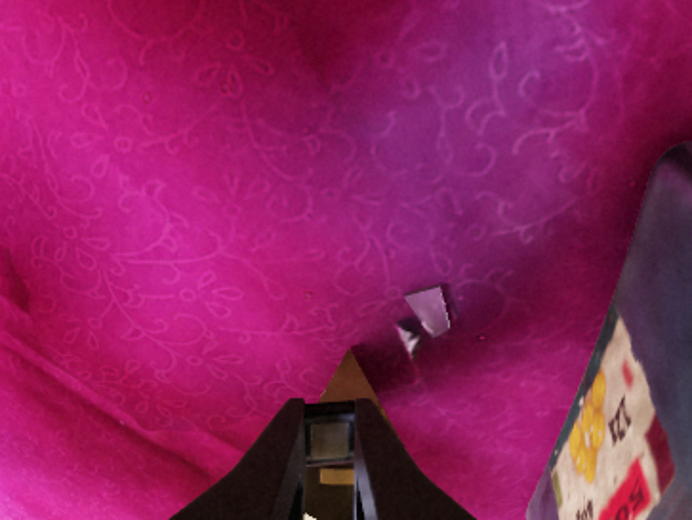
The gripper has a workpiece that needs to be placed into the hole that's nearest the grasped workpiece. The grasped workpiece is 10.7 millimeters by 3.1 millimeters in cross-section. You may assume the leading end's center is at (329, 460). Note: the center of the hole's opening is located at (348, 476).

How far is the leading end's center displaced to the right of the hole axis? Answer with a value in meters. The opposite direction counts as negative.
-0.0039
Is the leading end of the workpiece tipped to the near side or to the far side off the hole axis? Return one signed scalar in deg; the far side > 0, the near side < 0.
-1
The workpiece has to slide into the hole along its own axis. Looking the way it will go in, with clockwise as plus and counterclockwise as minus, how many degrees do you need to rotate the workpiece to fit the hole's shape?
+7°
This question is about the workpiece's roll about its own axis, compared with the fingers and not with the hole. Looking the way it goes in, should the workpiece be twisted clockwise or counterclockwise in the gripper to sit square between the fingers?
It should be twisted clockwise in the gripper.
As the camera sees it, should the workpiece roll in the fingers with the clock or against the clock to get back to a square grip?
with the clock
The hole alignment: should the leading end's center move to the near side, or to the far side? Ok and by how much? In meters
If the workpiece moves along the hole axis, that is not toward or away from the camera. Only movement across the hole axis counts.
0.0020 m to the near side
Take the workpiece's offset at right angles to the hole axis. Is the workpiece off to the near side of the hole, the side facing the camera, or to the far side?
far
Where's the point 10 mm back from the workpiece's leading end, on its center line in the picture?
(329, 428)
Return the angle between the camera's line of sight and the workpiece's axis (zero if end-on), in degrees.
38
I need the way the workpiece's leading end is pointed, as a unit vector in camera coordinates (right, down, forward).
[0.01, 0.86, 0.50]
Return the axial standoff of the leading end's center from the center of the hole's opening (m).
0.0030
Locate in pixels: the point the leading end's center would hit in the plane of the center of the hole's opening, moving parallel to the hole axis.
(329, 469)
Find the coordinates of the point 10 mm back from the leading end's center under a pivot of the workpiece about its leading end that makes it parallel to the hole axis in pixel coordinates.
(328, 428)
